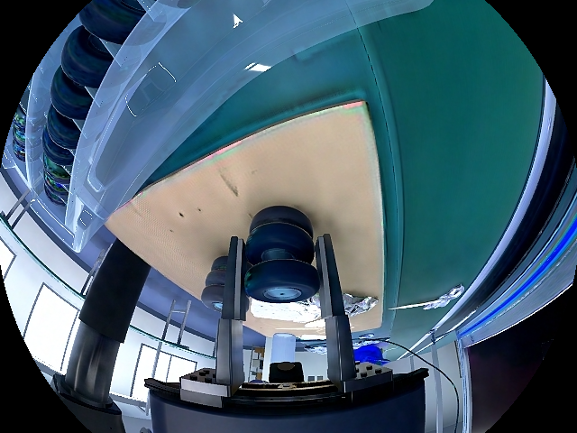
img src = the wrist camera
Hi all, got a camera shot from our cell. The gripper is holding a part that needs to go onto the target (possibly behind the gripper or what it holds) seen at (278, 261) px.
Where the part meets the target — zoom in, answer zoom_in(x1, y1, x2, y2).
zoom_in(220, 190, 360, 330)
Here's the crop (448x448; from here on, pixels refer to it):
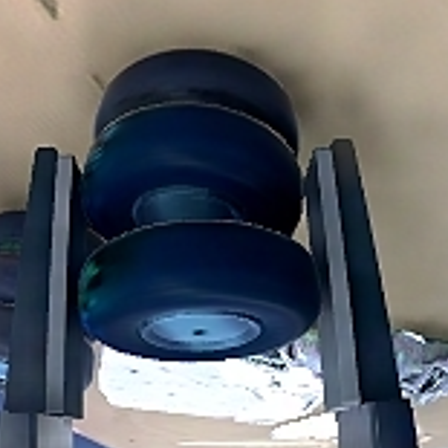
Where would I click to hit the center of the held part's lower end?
(198,265)
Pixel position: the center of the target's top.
(188,227)
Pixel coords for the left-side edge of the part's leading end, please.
(89,264)
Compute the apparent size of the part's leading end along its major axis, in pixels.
217 px
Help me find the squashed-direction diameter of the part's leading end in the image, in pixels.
90 px
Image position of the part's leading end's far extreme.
(192,303)
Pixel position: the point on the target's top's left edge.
(87,216)
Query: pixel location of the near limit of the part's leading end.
(205,212)
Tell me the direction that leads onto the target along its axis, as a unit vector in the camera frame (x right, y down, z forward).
[0.06, -0.71, 0.71]
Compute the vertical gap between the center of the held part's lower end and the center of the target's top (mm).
7.2 mm
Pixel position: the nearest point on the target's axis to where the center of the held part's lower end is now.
(185,259)
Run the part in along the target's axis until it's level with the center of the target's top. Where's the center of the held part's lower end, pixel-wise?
(200,232)
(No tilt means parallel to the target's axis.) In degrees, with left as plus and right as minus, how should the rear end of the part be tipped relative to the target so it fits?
+7°
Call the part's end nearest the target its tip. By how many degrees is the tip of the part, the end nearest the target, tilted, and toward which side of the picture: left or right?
7° to the left
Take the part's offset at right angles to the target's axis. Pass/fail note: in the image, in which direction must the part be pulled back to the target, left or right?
Left
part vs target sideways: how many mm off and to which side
2.5 mm, right
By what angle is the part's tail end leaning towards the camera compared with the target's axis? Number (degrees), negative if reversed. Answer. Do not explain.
-4
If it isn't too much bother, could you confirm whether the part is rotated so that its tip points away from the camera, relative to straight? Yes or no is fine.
No
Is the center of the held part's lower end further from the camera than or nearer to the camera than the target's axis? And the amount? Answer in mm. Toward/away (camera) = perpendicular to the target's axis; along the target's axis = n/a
further, 1.5 mm
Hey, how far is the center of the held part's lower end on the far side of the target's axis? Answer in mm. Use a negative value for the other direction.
1.5
